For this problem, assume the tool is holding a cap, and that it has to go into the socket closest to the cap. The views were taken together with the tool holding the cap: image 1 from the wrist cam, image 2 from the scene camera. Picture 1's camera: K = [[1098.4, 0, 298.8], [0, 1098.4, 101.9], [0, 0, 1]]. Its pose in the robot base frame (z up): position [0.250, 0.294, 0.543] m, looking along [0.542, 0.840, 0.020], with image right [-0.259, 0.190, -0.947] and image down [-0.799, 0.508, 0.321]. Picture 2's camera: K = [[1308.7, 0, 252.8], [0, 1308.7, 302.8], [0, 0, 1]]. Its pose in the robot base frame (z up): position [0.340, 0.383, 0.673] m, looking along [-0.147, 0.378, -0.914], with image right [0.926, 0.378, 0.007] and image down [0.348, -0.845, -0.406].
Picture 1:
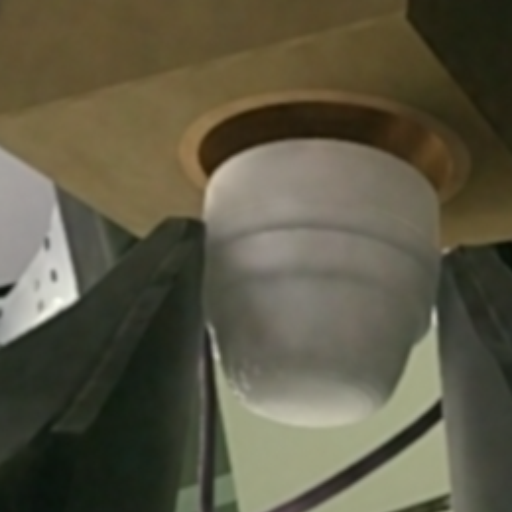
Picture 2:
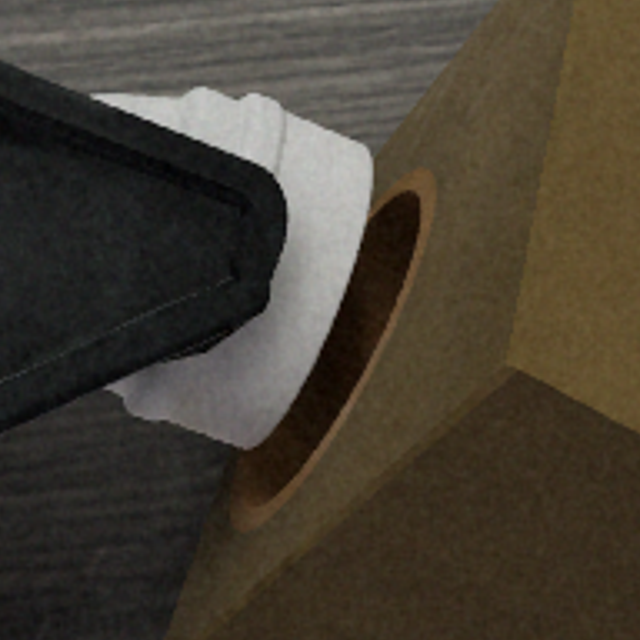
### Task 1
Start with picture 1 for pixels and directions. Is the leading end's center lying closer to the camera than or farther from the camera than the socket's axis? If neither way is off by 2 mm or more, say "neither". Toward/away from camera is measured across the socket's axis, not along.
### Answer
Farther
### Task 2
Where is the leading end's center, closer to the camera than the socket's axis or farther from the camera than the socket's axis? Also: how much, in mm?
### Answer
Farther, 3 mm
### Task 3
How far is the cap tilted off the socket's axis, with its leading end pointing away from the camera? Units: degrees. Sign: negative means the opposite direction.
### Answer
7
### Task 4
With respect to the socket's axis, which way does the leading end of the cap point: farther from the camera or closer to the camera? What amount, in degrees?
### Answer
Farther, 7°
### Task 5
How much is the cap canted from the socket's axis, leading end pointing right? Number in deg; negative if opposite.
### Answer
0
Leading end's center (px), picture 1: (322, 205)
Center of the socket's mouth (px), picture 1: (324, 165)
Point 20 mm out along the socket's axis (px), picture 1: (317, 296)
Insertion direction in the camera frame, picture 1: [0.06, -0.86, 0.51]
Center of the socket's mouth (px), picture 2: (326, 346)
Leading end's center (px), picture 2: (302, 296)
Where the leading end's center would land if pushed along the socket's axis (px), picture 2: (340, 317)
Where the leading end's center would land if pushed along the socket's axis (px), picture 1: (323, 176)
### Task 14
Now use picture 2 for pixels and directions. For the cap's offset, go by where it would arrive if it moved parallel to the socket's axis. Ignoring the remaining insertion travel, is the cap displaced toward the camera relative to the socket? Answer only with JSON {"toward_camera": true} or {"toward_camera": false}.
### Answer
{"toward_camera": false}
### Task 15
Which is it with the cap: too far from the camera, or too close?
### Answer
Too far from the camera, 1 mm.
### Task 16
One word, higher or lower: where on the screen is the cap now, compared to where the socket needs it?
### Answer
higher
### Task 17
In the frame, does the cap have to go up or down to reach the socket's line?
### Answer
It has to go down in the frame.
